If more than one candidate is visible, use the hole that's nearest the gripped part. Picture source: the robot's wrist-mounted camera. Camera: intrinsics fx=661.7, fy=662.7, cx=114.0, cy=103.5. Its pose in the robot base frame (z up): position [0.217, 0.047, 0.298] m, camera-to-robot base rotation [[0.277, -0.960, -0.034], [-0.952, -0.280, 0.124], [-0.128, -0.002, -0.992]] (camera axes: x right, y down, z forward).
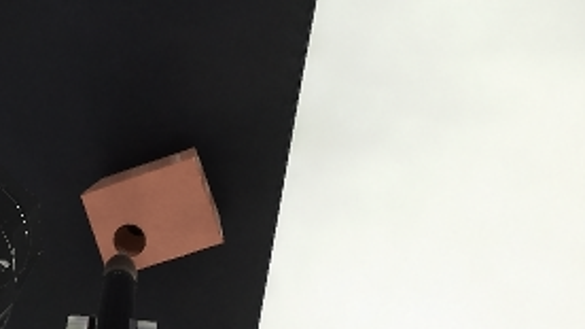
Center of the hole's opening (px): (129, 240)
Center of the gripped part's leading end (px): (121, 255)
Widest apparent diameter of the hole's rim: 33 px
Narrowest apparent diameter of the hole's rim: 32 px
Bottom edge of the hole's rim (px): (129, 257)
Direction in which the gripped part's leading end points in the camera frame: [0.04, -0.02, 1.00]
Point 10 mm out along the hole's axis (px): (126, 246)
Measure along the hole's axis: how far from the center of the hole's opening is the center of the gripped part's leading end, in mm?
Can't tell exactly from nearly end-on: probably 0 to 21 mm. A look from the side would settle it.
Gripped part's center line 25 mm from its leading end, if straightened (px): (112, 273)
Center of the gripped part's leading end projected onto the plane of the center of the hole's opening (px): (124, 251)
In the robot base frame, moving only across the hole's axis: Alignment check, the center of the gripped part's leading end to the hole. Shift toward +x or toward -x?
+x
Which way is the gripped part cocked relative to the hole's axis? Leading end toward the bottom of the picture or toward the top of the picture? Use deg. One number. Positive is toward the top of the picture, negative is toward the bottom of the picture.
1
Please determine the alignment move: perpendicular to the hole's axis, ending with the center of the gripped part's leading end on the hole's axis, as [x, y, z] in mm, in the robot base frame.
[4.5, -0.7, 0.0]
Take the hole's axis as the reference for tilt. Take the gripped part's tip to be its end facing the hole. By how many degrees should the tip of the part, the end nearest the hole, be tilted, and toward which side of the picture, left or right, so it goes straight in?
5° to the right
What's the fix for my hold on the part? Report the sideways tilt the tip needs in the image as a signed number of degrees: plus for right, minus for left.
5°
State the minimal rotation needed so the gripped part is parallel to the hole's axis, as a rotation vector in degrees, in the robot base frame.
[-5, 0, 0]
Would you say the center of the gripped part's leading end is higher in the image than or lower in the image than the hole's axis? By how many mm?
4.1 mm lower
